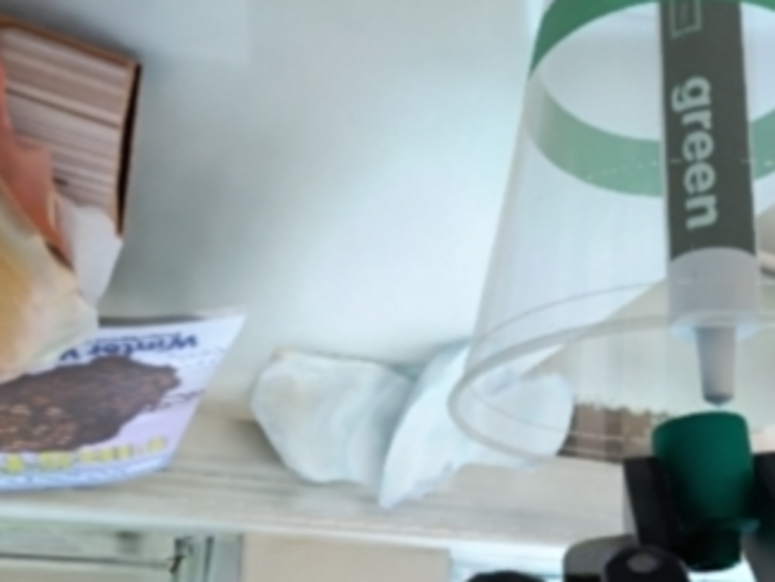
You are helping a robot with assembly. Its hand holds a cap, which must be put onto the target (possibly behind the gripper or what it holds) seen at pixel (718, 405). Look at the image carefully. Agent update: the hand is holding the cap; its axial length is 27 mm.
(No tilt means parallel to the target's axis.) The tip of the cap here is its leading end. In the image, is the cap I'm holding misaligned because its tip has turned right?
No
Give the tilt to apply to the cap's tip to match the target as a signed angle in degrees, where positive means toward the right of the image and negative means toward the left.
+3°
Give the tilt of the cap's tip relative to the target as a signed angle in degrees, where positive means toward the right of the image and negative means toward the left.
-3°
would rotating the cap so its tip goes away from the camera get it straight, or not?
no
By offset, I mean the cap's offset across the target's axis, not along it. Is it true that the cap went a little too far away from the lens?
Yes
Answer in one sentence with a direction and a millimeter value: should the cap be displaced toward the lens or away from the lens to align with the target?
It should be displaced 2.2 mm toward the lens.
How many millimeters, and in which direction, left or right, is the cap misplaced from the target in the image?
4.0 mm, left
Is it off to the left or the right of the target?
left
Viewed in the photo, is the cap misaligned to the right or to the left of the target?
Left
